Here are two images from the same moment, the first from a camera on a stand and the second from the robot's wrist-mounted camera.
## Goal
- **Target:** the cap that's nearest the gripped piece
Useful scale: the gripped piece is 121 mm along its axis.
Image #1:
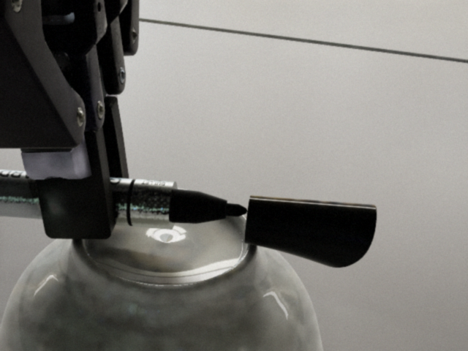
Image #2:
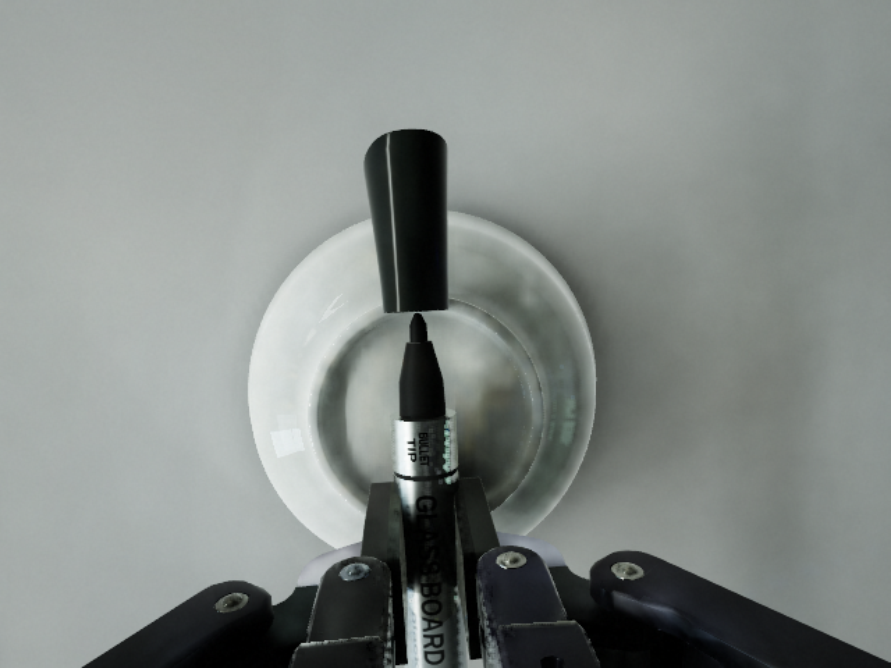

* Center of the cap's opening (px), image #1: (247, 219)
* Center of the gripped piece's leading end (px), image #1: (247, 211)
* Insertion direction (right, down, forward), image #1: [0.99, 0.11, -0.07]
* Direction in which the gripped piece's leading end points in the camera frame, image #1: [0.99, 0.07, -0.10]
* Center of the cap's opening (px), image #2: (416, 311)
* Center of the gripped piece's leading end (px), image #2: (417, 312)
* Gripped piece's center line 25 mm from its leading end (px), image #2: (423, 419)
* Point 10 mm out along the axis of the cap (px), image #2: (418, 353)
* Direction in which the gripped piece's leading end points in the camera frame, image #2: [-0.05, -1.00, -0.08]
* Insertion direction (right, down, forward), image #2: [-0.05, -1.00, -0.03]
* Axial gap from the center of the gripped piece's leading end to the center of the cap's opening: 0.3 mm
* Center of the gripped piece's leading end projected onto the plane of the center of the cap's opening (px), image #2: (417, 311)
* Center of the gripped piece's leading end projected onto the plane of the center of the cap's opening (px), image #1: (248, 211)

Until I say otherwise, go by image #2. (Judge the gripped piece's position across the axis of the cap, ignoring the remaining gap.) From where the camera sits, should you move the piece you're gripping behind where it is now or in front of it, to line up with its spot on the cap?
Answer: Behind

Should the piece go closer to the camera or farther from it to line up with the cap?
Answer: Farther

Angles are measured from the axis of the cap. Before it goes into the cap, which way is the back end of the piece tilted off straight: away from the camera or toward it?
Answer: The back end is tilted 2.9° away from the camera.

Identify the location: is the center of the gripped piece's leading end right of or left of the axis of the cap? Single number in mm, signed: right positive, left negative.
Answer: 0.3
